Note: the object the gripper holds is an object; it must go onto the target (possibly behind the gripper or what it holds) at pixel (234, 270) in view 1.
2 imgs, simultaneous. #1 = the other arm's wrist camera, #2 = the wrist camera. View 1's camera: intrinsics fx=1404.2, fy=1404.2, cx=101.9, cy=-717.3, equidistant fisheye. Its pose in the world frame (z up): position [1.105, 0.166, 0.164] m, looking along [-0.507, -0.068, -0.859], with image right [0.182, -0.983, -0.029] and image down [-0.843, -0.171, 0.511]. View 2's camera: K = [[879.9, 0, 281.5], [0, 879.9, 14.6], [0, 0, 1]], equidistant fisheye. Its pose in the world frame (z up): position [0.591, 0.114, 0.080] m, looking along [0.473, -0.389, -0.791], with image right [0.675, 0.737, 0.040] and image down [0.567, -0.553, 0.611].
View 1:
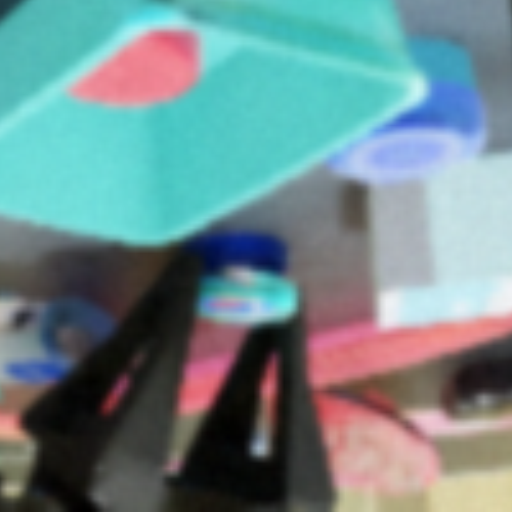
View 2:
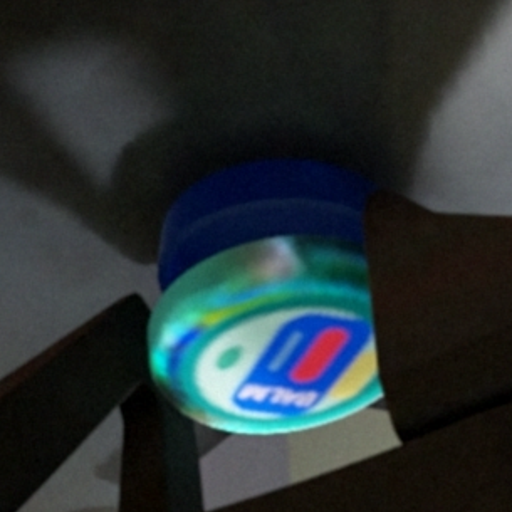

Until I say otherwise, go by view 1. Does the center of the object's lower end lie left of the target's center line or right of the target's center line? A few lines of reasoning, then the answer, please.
Leading end at (239, 289), target at (234, 270)
Gap along the axis ≈ 7.1 mm
Pushed straight on, it lands at (239, 269)
Its miss has a component of 4.8 px right
Scale that way ≈ 3.19 px/mm
Offset = 4.8 / 3.19 = 1.5 mm
Answer: right
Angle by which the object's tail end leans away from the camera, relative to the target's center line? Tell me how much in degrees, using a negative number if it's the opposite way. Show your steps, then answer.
If it were straight, the object would be seen about 72° from end-on
It's seen about 69° from end-on
Its tail end leans 72 - 69 = 3° closer to the camera, so its leading end points farther from the camera
Answer: -3
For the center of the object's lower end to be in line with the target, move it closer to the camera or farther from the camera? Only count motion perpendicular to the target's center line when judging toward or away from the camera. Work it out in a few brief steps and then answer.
View 1: leading end at (239, 289), target at (234, 270)
View 2: leading end at (283, 327), target at (282, 278)
Let g be the gap along the axis, d the offset away from view 1's camera, and s the offset to the right in view 1
s ≈ 1.5 mm
In view 1 it looks 6.5 mm out along the axis: 0.95 g + 0.32 d = 6.5
In view 2 it looks -0.3 mm across the axis (right is positive): -0.83 d - 0.56 s = -0.3
Solving: g = 7.1 mm, d = -0.7 mm
Answer: farther
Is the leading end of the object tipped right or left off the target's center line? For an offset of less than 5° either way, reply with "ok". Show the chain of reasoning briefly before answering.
Leading end at (239, 289)
10 mm back along its center line: (235, 317)
If it were straight, that would be at (240, 317)
The difference has a component of 4.7 px left
At about 3.26 px/mm, that's 4.7 / 3.26 = 1.4 mm
Its tail end leans asin(1.4 / 10) = 8° that way, so its leading end points right
Answer: right
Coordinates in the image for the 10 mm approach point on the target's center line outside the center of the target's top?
(235, 298)
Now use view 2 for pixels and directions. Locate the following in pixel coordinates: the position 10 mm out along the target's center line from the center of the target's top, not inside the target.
(285, 339)
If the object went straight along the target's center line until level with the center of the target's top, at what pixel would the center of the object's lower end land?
(281, 285)
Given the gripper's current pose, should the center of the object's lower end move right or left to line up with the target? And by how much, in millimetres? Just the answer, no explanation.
0.3 mm right
